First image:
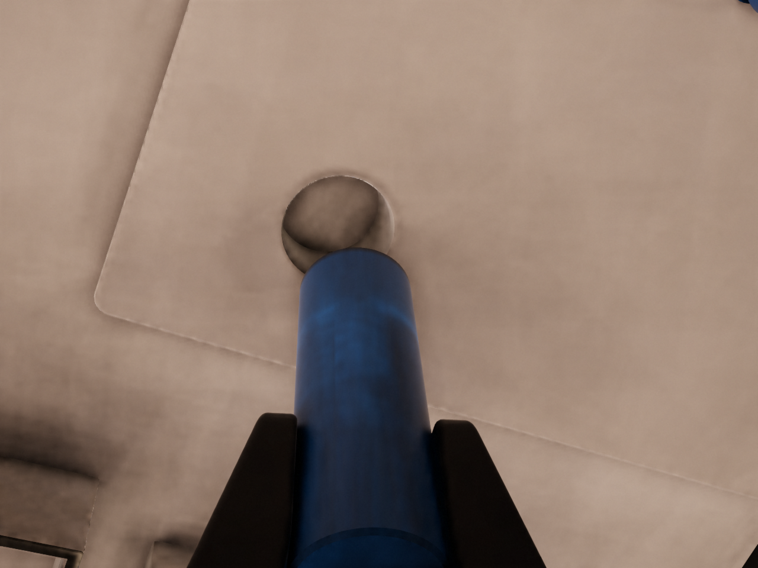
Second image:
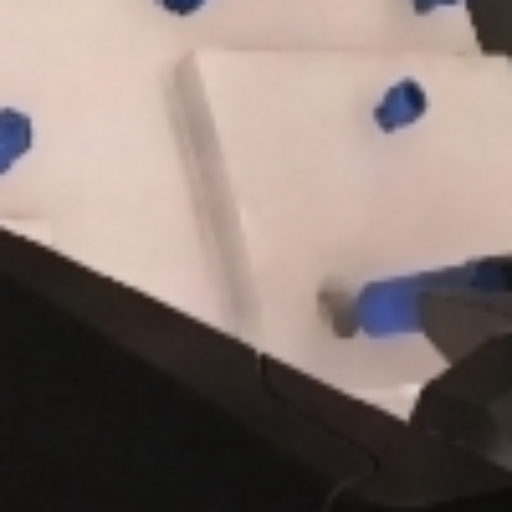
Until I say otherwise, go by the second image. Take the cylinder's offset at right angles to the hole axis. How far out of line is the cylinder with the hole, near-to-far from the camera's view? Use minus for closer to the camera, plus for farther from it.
+1.5 mm

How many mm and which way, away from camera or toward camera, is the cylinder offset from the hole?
1.5 mm away from the camera.

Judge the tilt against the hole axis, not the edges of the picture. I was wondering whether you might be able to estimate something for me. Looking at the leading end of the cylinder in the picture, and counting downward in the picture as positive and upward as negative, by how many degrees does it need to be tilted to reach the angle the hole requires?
+12.0°

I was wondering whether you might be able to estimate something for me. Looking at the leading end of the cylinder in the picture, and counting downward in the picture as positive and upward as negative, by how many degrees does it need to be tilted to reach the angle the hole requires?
+12.0°

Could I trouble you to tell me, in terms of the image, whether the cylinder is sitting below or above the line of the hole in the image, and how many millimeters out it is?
Below, 5.2 mm

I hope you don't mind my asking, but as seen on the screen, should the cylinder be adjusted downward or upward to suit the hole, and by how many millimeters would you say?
Upward, 5.2 mm

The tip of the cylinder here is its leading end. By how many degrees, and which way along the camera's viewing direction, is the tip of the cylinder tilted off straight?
5.4° away from the camera
